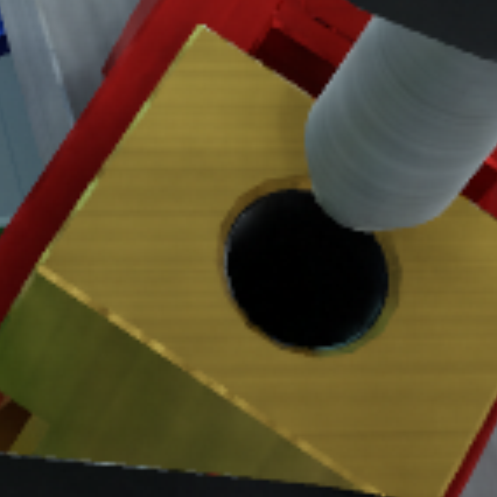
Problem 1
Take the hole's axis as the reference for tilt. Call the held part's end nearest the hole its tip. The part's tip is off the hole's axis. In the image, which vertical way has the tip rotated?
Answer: Up

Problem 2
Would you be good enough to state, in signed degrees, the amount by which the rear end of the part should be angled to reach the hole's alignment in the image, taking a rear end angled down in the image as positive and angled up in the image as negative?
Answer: -2°

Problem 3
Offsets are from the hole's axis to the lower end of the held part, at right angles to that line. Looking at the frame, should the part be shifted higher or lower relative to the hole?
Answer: Higher

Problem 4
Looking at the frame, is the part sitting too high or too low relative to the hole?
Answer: Too low

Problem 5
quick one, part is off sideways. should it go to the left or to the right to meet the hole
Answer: to the right
